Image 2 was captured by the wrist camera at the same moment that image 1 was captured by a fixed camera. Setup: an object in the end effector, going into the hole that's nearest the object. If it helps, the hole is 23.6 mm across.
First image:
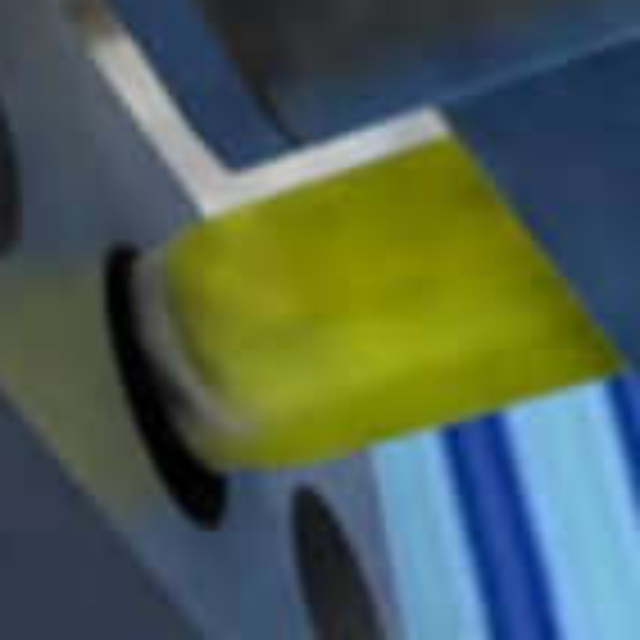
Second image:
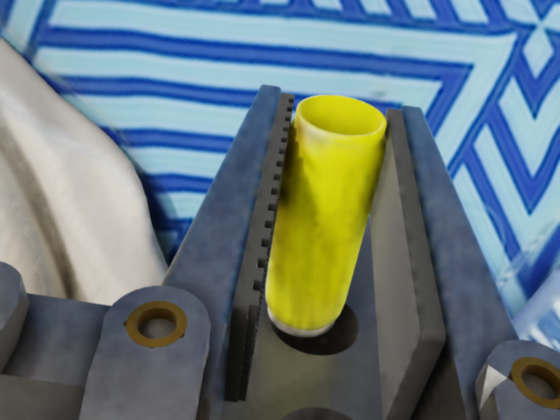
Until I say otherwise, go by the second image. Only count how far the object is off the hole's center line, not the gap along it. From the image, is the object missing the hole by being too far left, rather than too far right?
Yes
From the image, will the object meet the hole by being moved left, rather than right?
No
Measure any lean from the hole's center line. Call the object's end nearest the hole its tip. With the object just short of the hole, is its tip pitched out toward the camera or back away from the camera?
Back away from the camera
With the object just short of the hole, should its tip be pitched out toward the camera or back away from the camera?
Out toward the camera
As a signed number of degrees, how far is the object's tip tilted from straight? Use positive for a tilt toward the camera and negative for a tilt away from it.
-4°
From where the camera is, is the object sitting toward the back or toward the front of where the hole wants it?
back
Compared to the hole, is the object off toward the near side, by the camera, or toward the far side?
Toward the far side, 2 mm.
